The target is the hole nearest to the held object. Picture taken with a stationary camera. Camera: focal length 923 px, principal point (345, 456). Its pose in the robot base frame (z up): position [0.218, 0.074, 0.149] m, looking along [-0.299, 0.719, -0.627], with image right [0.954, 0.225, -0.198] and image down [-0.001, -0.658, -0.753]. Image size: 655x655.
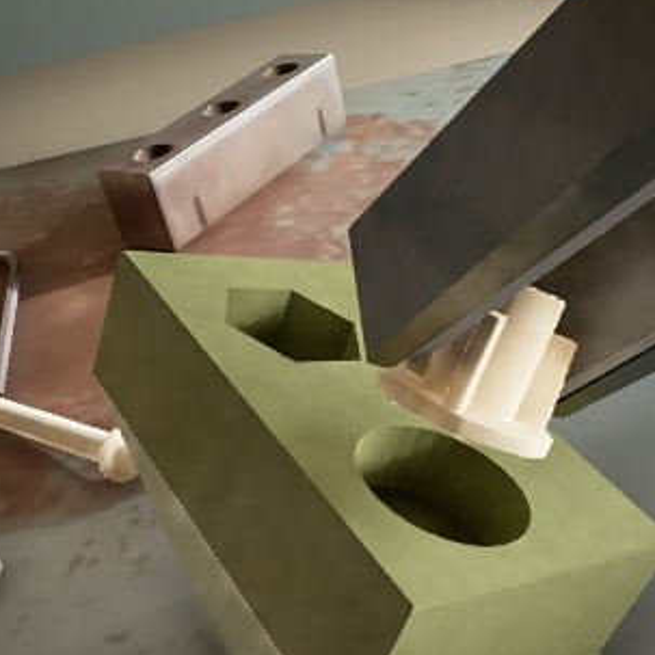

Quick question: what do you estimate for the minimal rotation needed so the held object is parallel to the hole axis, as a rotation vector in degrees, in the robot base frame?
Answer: [15, -1, -8]
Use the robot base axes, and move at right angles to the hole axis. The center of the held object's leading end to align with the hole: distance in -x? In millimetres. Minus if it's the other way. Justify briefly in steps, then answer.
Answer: Move right ≈ 1.9 mm, along [0.88, -0.16, -0.45]
Move away from the camera ≈ -1.4 mm, along [0.04, 0.96, -0.26]
x: 1.9 × 0.88 + -1.4 × 0.04 = 1.6 mm
Answer: -1.6
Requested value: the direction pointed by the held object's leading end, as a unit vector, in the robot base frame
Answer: [-0.43, -0.49, -0.76]
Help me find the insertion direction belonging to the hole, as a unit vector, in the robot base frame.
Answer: [-0.47, -0.21, -0.86]
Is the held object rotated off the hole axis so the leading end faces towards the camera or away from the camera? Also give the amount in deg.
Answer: Towards, 17°
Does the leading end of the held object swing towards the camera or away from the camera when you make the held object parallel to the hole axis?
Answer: Away
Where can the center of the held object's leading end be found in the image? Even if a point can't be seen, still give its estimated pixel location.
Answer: (458, 418)
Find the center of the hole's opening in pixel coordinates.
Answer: (443, 482)
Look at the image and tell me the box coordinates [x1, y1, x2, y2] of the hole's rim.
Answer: [355, 425, 530, 546]
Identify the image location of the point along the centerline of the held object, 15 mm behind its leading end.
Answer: (507, 309)
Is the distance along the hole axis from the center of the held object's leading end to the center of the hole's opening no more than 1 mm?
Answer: No
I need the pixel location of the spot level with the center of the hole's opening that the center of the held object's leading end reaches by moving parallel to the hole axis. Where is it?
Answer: (433, 470)
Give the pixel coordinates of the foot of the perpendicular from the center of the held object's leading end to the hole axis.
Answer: (470, 429)
